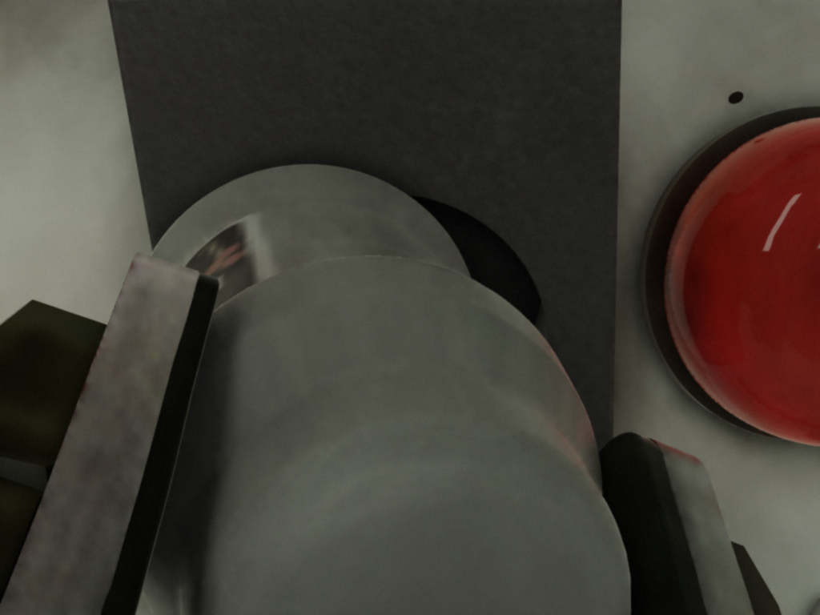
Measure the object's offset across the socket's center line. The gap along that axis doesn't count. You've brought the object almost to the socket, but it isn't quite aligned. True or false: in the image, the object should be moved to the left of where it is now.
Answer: False

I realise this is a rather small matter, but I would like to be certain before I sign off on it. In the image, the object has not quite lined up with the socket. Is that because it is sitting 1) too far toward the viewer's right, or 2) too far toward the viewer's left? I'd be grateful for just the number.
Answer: 2

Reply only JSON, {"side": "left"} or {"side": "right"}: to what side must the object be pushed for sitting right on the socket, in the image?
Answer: {"side": "right"}

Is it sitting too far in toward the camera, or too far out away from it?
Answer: Too far in toward the camera

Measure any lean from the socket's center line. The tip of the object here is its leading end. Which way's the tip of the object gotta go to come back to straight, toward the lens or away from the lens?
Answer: Toward

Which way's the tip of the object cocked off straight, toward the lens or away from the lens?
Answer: Away

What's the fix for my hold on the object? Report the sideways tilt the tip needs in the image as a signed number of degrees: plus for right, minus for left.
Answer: 13°

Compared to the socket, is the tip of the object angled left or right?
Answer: Left.
